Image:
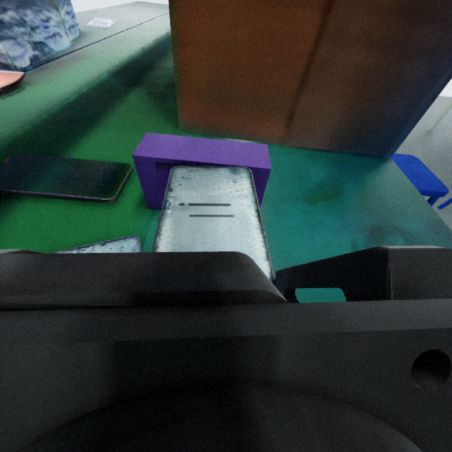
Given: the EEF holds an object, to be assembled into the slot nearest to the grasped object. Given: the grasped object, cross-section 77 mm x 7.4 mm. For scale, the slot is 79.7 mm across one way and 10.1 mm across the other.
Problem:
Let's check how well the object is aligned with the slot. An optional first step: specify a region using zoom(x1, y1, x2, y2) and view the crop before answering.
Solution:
zoom(120, 70, 310, 260)
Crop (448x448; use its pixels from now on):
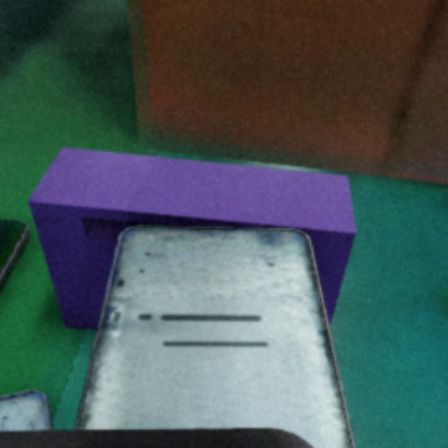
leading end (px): [216, 234]
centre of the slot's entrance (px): [174, 235]
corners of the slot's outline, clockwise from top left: [81, 216], [266, 234], [264, 254], [85, 236]
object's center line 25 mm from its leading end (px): [216, 271]
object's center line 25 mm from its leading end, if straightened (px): [209, 272]
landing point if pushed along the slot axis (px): [217, 224]
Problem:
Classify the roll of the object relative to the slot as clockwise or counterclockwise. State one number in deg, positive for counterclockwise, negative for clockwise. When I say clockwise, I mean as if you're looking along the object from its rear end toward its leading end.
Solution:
1
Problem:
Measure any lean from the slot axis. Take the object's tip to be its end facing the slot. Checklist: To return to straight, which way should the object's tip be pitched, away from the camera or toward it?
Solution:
The tip should be pitched 2° toward the camera.
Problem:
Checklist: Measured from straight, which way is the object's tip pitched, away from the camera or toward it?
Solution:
The tip is pitched 2° away from the camera.
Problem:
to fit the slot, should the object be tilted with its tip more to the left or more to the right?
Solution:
right
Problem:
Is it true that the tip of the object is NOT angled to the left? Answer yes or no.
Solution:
no
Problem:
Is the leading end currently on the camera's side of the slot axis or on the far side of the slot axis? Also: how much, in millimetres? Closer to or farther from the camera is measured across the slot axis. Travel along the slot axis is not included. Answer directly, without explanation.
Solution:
11.1 mm to the camera's side
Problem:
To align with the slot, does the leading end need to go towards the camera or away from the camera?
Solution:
away
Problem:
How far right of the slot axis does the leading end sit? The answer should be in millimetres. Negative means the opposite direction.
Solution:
16.8
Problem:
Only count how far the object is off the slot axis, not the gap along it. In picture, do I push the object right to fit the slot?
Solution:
No
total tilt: 6°
